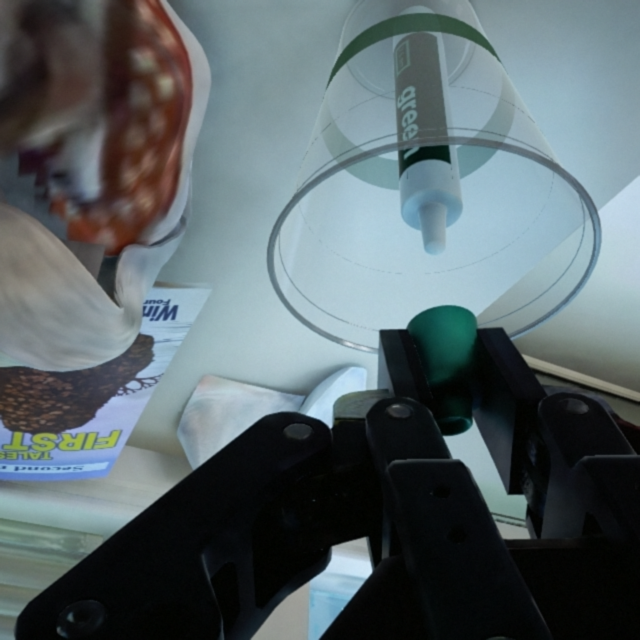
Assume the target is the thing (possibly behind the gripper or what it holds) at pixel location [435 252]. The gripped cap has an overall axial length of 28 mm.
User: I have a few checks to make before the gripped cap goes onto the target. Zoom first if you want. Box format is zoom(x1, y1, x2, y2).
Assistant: zoom(280, 100, 620, 440)
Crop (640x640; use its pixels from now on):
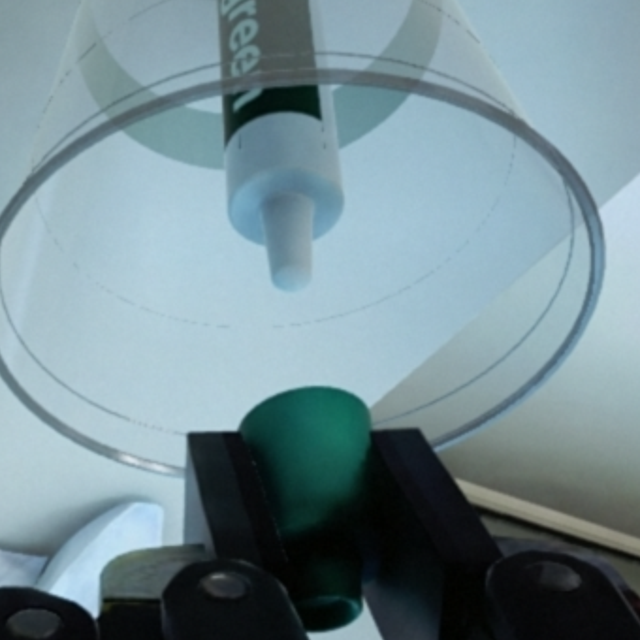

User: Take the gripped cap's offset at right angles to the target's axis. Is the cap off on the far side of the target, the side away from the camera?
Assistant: No

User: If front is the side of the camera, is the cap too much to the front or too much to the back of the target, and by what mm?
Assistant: Too much to the front, 7.1 mm.

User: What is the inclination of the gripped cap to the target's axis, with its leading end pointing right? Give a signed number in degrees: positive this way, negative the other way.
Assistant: 0

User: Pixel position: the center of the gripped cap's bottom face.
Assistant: [302, 423]

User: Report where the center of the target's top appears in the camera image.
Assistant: [292, 286]

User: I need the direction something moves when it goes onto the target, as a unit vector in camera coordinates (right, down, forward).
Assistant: [0.02, -0.81, 0.59]

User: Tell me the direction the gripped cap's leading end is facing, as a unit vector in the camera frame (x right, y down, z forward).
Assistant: [0.02, -0.81, 0.58]

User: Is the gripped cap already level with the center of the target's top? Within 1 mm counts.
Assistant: No

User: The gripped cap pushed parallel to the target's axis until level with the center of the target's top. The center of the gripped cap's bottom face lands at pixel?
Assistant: [285, 254]

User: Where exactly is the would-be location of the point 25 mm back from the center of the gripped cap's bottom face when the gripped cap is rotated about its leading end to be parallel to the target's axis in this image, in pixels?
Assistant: [318, 594]

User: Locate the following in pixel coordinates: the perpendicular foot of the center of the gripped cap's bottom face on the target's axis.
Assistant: [309, 453]
